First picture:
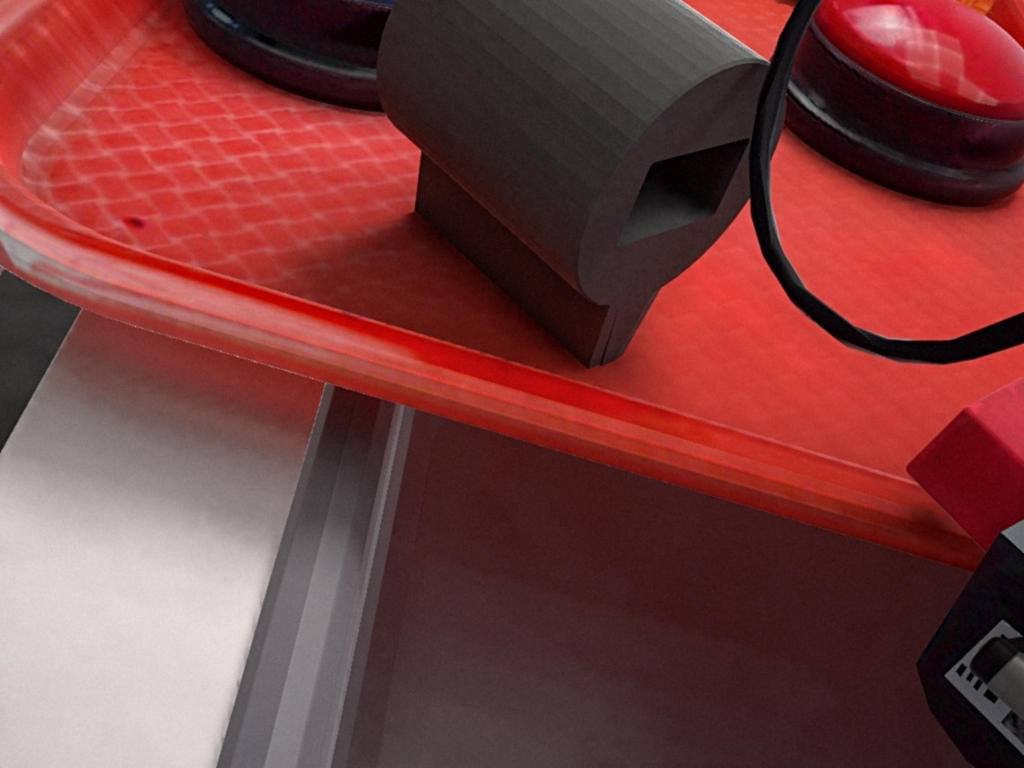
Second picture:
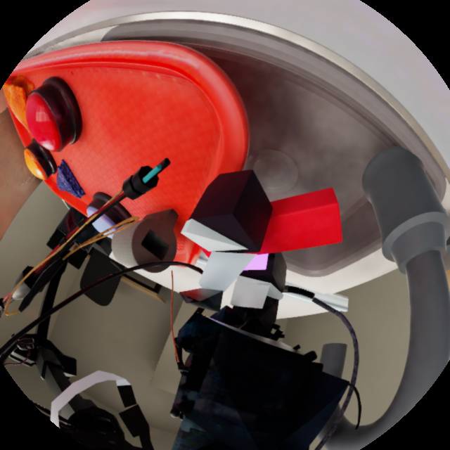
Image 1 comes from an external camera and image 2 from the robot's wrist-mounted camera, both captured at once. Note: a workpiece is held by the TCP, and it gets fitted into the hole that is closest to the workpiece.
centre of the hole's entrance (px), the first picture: (685, 191)
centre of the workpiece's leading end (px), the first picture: (964, 420)
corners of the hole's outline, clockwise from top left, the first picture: (651, 162), (751, 136), (714, 215), (616, 247)
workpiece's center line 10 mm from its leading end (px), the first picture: (1013, 468)
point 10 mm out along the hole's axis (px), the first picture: (726, 224)
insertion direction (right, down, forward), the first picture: [-0.64, -0.63, 0.44]
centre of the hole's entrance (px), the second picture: (156, 245)
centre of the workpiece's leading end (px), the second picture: (203, 240)
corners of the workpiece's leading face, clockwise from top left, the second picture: (198, 219), (216, 245), (209, 260), (188, 234)
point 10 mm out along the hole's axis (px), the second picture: (162, 245)
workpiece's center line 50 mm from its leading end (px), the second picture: (276, 227)
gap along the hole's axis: 60.3 mm
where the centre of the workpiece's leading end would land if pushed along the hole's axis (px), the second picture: (155, 241)
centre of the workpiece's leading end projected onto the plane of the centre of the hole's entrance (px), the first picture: (688, 199)
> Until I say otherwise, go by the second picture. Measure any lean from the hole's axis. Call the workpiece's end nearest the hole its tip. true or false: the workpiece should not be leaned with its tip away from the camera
false
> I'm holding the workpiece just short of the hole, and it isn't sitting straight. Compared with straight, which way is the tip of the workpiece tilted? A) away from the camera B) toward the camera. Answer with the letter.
B
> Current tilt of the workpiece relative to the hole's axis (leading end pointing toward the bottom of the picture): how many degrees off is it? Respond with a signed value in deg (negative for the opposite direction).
5.8
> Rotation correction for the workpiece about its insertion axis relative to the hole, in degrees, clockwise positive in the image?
-8.5
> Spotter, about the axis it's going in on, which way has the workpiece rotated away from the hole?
Clockwise
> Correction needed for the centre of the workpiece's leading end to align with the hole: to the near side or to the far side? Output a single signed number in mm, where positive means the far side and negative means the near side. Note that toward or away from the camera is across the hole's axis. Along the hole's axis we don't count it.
0.5
